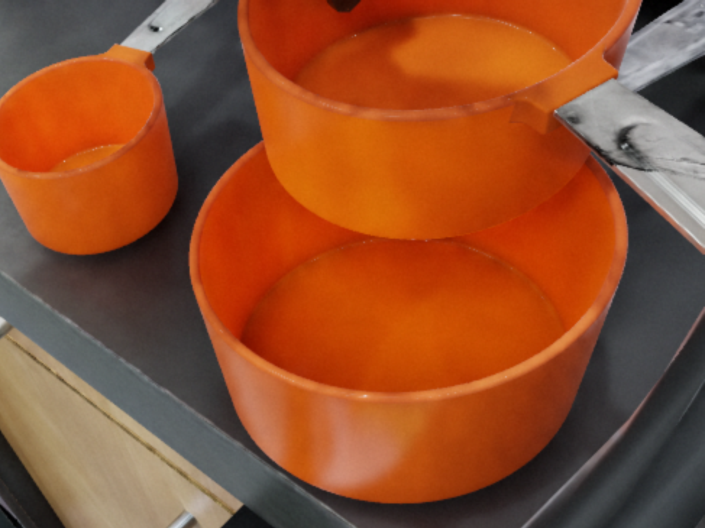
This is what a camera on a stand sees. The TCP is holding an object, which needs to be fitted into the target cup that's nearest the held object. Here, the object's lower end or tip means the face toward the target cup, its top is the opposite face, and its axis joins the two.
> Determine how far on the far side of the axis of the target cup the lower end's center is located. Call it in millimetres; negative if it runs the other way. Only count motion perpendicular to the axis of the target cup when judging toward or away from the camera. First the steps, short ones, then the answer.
Lower end at [424, 120], target cup at [395, 228]
Gap along the axis ≈ 4.7 mm
Pushed straight in, it lands at [423, 137]
Its miss has a component of 88.8 px farther from the camera
Scale that way ≈ 3.18 px/mm
Offset = 88.8 / 3.18 = 27.9 mm
Answer: 27.9

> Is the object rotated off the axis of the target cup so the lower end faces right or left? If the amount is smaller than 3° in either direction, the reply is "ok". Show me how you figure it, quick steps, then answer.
Lower end at [424, 120]
20 mm back along its center line: [427, 44]
If it were straight, that would be at [426, 40]
The difference has a component of 0.7 px right
At about 5.18 px/mm, that's 0.7 / 5.18 = 0.1 mm
Its top leans asin(0.1 / 20) = 0° that way
Answer: ok

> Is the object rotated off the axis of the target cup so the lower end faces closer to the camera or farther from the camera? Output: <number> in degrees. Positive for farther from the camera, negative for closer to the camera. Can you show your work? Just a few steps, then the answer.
If it were straight, the object would be seen about 51° from end-on
It's seen about 48° from end-on
Its top leans 51 - 48 = 3° closer to the camera, so its lower end points farther from the camera
Answer: 3

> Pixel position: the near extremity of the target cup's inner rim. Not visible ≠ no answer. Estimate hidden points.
[390, 392]

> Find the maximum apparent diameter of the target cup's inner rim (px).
417 px

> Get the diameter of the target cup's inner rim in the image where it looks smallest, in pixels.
290 px

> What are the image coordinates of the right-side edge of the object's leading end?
[598, 109]

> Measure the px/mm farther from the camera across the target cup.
3.4

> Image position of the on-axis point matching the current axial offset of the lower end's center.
[394, 211]
